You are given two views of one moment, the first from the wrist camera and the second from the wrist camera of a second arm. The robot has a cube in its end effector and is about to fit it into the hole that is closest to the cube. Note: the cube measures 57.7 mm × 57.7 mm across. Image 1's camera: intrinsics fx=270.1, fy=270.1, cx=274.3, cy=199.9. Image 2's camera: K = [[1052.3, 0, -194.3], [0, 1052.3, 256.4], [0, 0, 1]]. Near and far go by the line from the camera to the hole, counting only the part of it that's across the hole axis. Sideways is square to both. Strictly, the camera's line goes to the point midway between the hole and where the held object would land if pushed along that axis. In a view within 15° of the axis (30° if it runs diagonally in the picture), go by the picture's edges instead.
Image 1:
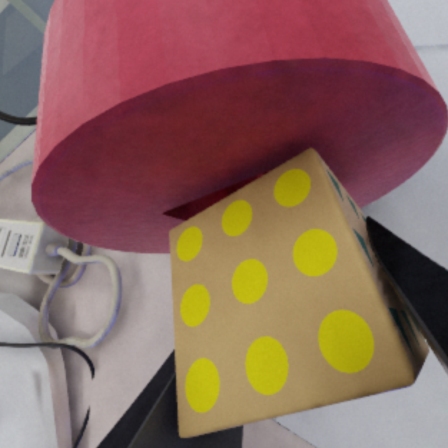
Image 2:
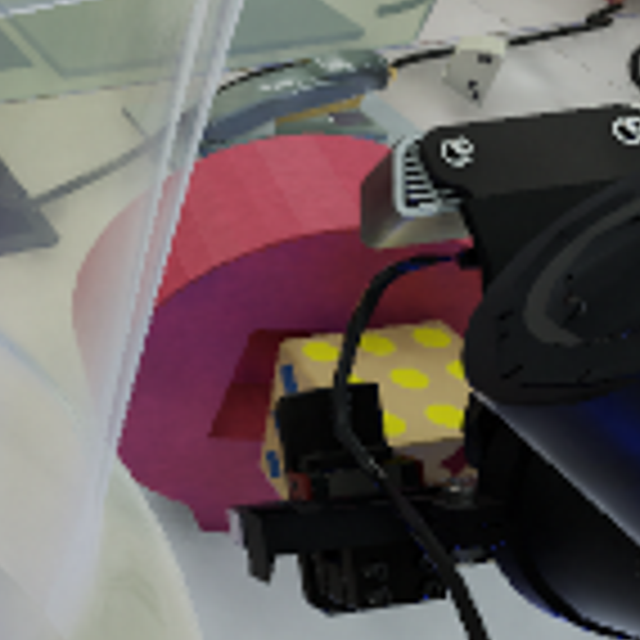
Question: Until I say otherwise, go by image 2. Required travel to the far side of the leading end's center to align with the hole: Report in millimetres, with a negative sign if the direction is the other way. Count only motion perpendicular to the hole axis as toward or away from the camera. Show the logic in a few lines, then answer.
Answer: Image 2: leading end at [346, 395], hole at [306, 388]
Image 1: leading end at [276, 218], hole at [261, 206]
Let g be the gap along the axis, d the offset away from image 2's camera, and s the offset to the right in image 2
s ≈ 11.0 mm
In image 2 it looks 6.7 mm out along the axis: 0.78 g + 0.62 d - 0.01 s = 6.7
In image 1 it looks 4.9 mm across the axis (right is positive): 0.82 d + 0.57 s = 4.9
Solving: g = 10.1 mm, d = -1.7 mm
Answer: 1.7

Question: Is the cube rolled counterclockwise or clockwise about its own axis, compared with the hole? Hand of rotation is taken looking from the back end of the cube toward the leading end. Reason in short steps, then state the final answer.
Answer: Across its leading end, its midline runs from [268, 405] to [424, 385]
Matched to the hole, that would run from [269, 397] to [422, 392]
So it's rolled about 7° counterclockwise
Answer: Counterclockwise

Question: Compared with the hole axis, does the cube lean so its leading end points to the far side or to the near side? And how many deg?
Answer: Far side, 5°
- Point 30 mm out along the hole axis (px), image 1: [276, 274]
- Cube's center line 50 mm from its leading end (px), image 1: [317, 359]
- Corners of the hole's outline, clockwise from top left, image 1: [159, 213], [306, 155], [335, 200], [235, 234]
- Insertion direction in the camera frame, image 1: [-0.23, -0.91, 0.34]
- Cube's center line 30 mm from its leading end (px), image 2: [394, 449]
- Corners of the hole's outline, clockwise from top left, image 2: [252, 329], [417, 334], [356, 443], [206, 438]
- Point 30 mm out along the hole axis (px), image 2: [337, 452]
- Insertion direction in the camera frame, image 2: [0.01, -0.64, 0.77]
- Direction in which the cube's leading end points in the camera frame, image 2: [-0.09, -0.49, 0.87]
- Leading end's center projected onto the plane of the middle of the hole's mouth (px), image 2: [335, 374]
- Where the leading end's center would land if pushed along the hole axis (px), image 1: [270, 195]

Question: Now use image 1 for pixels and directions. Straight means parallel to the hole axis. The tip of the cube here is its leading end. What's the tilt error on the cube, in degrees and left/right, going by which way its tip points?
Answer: 2° left

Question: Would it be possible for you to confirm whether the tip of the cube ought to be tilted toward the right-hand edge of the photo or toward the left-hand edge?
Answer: It ought to be tilted toward the right-hand edge.
